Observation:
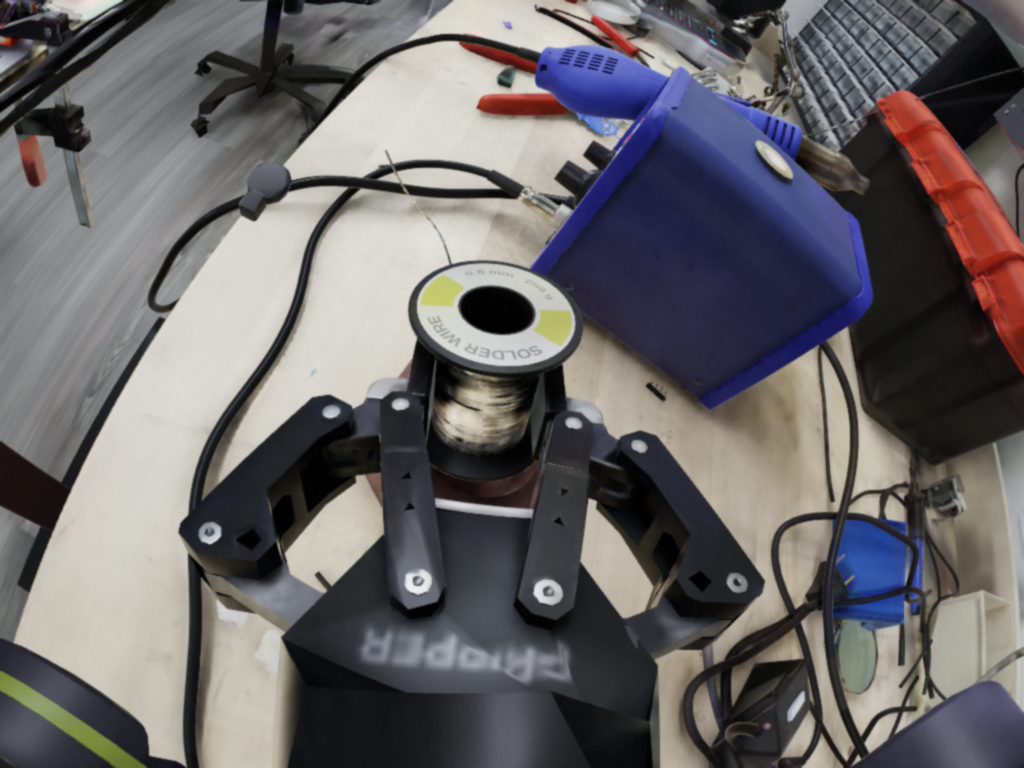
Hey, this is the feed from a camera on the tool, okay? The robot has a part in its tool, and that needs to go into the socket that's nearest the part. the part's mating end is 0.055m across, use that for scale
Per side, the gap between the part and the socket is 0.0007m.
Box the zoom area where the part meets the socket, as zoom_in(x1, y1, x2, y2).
zoom_in(330, 100, 860, 630)
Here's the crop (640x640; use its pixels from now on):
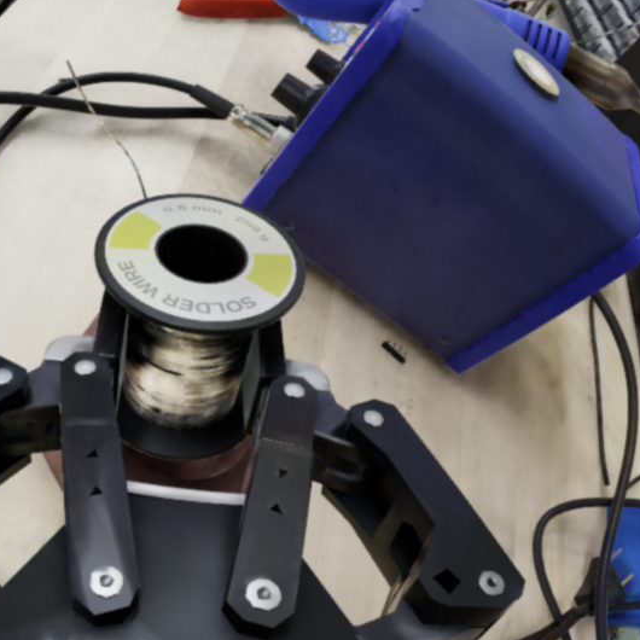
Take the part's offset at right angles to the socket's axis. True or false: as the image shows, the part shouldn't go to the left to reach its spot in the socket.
True
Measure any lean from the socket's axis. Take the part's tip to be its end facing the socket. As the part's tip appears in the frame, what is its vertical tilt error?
Tip tilted down
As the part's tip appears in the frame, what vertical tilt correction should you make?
Tip tilted up
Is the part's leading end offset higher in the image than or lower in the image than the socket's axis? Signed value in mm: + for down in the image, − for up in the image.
1.9
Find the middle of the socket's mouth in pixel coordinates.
x=183, y=397
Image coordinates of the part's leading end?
x=178, y=388
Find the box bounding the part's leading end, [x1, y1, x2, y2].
[92, 325, 263, 461]
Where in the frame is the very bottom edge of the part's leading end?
x=179, y=461
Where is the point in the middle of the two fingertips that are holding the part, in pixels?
x=189, y=311
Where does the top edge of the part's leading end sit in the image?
x=178, y=325
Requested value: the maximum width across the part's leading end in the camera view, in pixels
172 px
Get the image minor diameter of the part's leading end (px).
134 px
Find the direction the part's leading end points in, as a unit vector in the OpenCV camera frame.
[-0.15, 0.68, 0.71]
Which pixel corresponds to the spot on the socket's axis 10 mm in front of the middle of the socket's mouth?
x=194, y=386
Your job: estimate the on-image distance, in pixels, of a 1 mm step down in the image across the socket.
2.8
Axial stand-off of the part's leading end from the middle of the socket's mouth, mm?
11.1 mm
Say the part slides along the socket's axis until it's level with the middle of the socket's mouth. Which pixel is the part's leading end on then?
x=167, y=400
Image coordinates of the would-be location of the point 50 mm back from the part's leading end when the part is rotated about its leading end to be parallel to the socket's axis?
x=248, y=316
